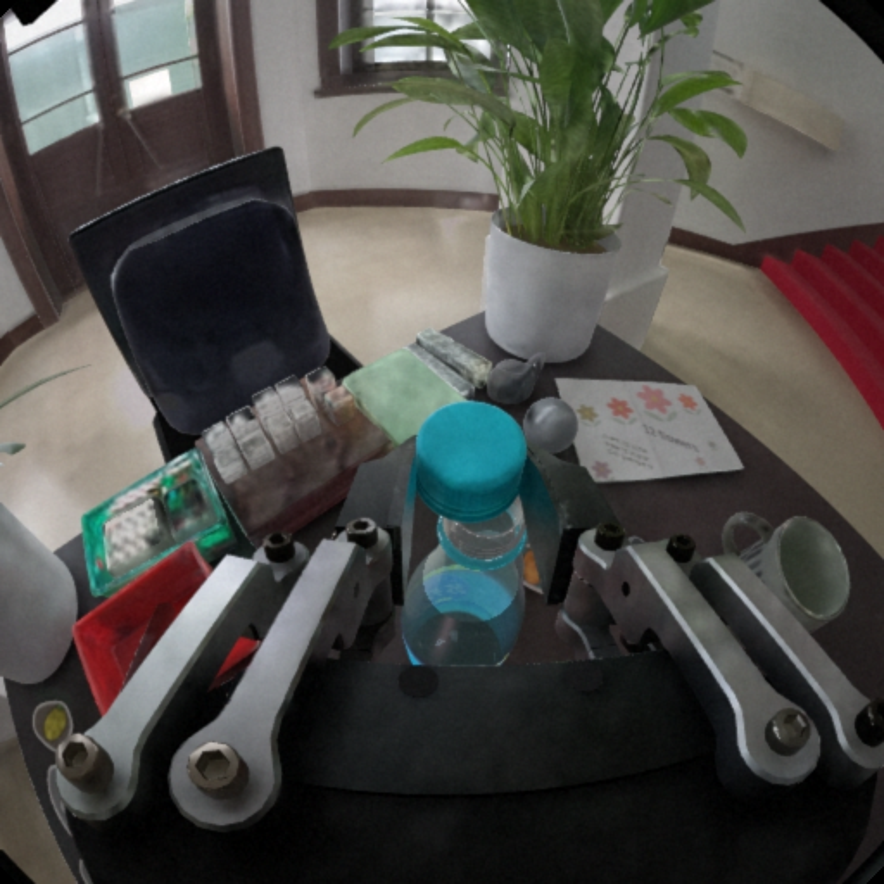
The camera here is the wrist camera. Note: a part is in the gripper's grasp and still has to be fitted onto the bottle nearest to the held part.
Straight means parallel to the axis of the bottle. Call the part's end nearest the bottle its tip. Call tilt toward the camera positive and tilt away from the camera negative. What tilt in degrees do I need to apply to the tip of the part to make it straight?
+3°

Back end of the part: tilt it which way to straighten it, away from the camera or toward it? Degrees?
Away from the camera, 3°

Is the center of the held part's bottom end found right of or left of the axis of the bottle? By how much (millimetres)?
left, 7 mm

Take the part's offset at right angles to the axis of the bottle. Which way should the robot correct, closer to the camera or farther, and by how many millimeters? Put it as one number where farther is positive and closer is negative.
-6 mm

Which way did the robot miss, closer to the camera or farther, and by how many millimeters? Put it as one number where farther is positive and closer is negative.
+6 mm
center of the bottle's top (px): [487, 504]
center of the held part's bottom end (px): [467, 474]
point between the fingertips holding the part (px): [466, 445]
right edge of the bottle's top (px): [527, 510]
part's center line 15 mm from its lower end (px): [471, 445]
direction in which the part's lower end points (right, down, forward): [-0.02, 0.59, 0.81]
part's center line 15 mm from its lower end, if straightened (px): [471, 442]
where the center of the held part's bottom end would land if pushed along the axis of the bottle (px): [466, 484]
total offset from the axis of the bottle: 9 mm
